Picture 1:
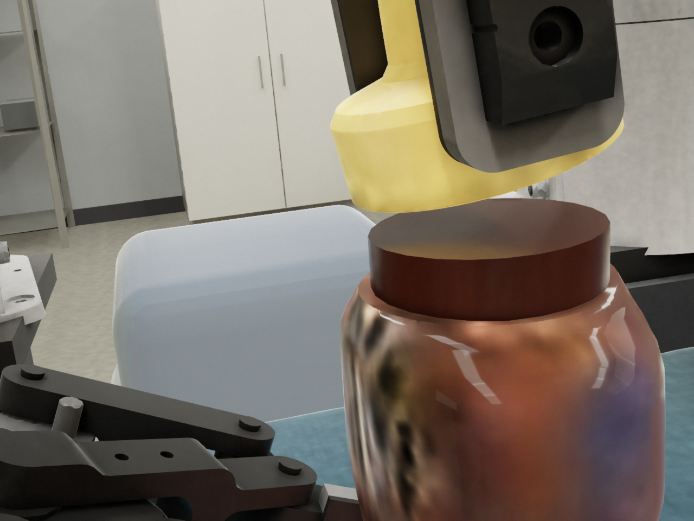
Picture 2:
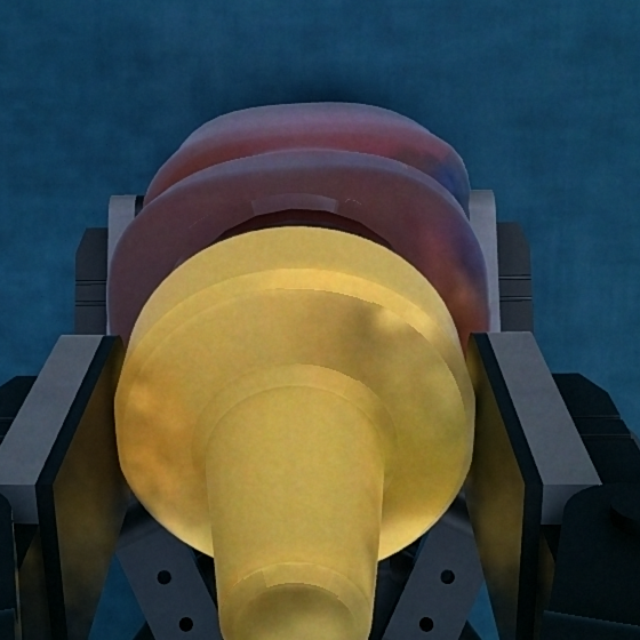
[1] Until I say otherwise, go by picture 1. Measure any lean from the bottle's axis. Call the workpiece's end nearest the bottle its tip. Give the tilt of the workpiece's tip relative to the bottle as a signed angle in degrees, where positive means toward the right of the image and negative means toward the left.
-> +13°
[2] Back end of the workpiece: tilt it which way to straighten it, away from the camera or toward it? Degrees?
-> Away from the camera, 5°
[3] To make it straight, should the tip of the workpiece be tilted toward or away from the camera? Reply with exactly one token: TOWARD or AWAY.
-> TOWARD
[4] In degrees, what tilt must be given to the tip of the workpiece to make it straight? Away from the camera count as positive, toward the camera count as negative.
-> -5°
